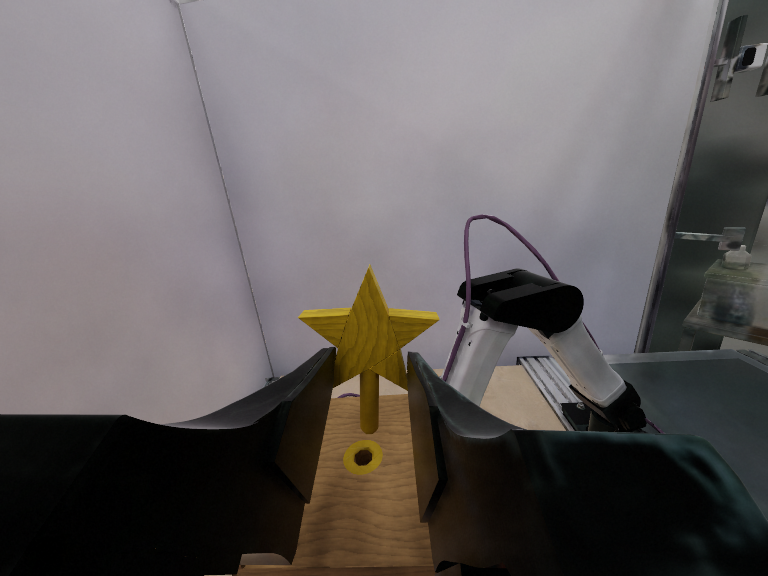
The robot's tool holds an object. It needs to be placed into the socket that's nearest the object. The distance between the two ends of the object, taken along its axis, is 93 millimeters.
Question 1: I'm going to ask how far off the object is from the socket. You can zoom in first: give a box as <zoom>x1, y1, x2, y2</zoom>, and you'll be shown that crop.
<zoom>250, 350, 420, 520</zoom>
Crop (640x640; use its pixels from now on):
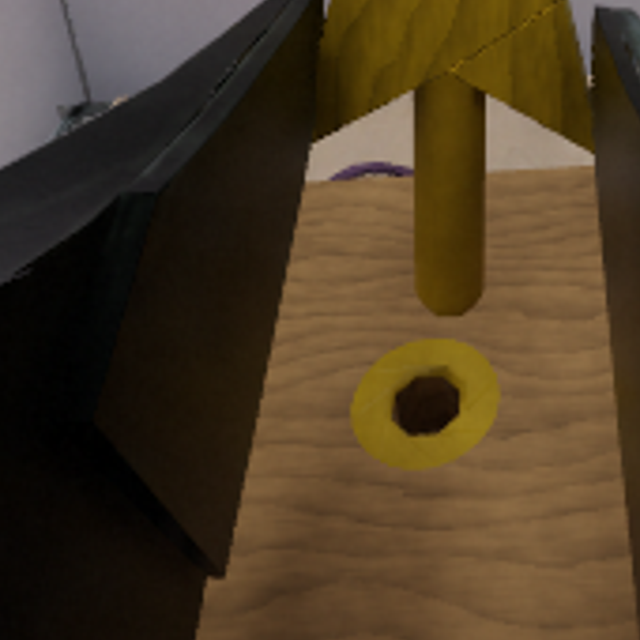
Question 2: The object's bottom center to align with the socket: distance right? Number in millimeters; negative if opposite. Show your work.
Bottom at (450, 298), socket at (425, 399)
Gap along the axis ≈ 26.0 mm
Pushed straight in, it lands at (468, 430)
Its miss has a component of 38.2 px right
Scale that way ≈ 6.39 px/mm
Offset = 38.2 / 6.39 = 6.0 mm
Answer: -6.0
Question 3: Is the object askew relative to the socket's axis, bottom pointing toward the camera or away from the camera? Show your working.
Bottom at (450, 298)
30 mm back along its center line: (449, 120)
If it were straight, that would be at (426, 129)
The difference has a component of 5.6 px away from the camera
At about 4.44 px/mm, that's 5.6 / 4.44 = 1.3 mm
Its back end leans asin(1.3 / 30) = 2° that way, so its bottom points toward the camera
Answer: toward
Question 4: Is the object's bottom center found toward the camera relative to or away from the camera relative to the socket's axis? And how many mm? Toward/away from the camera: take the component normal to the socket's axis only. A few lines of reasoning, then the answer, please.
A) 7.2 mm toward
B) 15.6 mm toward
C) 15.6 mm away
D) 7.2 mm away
Bottom at (450, 298), socket at (425, 399)
Gap along the axis ≈ 26.0 mm
Pushed straight in, it lands at (468, 430)
Its miss has a component of 39.7 px toward the camera
Scale that way ≈ 5.5 px/mm
Offset = 39.7 / 5.5 = 7.2 mm
Answer: A
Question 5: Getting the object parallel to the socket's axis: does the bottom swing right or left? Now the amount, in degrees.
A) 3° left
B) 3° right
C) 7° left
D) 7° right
D
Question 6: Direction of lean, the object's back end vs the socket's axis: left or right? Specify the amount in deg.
right, 7°
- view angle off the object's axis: 49°
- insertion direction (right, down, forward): [0.10, 0.94, 0.32]
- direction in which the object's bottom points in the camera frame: [-0.01, 0.97, 0.26]
